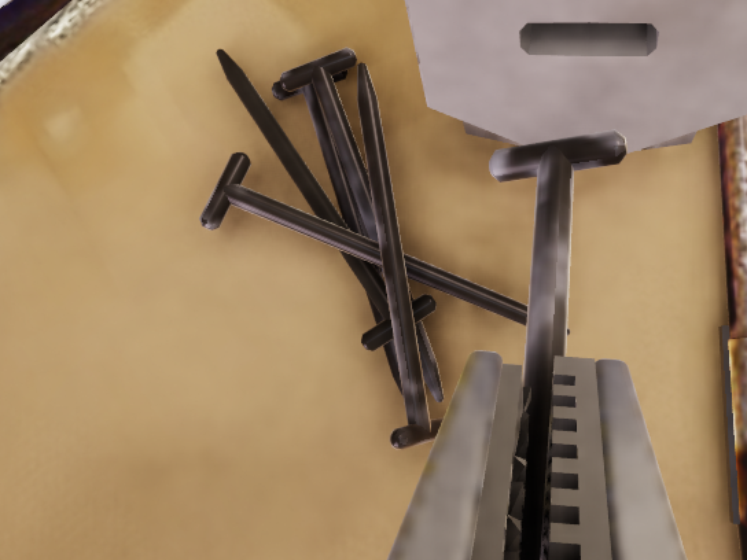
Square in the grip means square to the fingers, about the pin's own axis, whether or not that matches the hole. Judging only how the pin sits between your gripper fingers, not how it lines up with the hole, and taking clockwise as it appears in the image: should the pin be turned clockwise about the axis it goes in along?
Yes

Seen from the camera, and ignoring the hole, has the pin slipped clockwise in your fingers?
No

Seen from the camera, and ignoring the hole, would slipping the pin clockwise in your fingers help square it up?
Yes

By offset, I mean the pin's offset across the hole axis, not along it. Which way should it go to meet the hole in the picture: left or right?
Right

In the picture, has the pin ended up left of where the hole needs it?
Yes

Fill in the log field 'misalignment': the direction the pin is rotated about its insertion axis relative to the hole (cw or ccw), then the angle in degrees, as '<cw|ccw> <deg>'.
ccw 16

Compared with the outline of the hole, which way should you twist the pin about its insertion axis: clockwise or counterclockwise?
Twist it clockwise.
